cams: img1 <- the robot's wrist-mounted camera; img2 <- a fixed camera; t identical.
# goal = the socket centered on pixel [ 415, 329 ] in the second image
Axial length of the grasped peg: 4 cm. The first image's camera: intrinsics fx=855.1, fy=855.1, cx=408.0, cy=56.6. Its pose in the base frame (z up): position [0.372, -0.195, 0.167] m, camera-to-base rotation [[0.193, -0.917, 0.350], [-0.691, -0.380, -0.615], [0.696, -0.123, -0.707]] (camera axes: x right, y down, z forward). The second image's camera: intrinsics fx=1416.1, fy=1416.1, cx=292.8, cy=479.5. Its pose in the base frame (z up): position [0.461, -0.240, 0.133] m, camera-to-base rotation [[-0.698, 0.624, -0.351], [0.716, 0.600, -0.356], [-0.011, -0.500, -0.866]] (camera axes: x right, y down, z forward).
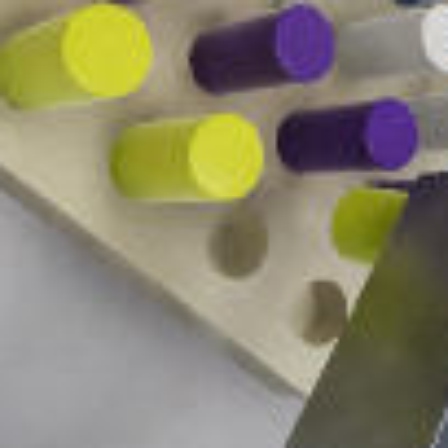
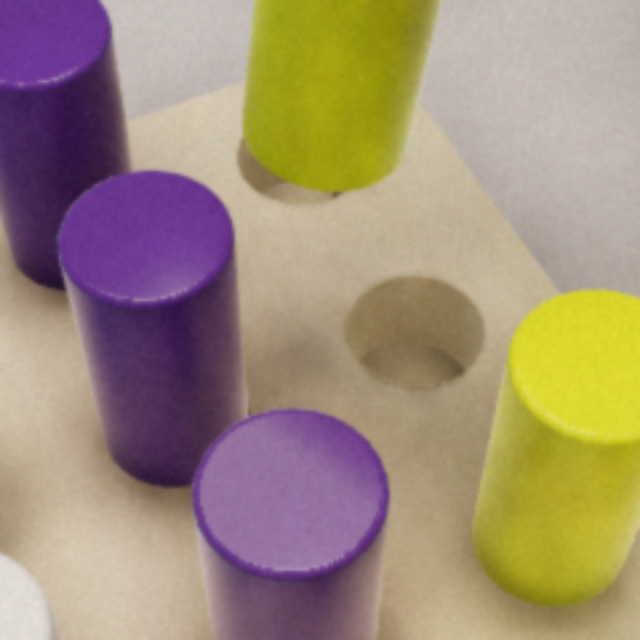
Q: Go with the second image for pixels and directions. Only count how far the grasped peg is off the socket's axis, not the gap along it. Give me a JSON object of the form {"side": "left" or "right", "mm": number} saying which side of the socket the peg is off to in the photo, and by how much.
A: {"side": "left", "mm": 9.4}
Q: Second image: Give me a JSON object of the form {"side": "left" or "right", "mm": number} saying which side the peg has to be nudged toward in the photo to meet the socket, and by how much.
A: {"side": "right", "mm": 9.4}
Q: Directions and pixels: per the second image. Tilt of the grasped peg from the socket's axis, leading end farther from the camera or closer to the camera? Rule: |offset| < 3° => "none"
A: closer
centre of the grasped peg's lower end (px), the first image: [361, 224]
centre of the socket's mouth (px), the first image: [240, 243]
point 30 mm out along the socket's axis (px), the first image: [334, 248]
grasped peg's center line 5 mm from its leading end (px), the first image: [377, 228]
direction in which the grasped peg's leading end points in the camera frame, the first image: [-0.64, 0.02, 0.77]
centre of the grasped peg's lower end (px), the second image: [324, 134]
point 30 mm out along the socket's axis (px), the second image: [437, 116]
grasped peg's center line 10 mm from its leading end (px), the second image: [340, 40]
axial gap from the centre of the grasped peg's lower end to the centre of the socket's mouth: 27.4 mm
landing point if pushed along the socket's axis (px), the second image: [322, 324]
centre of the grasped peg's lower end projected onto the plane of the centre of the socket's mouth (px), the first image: [275, 222]
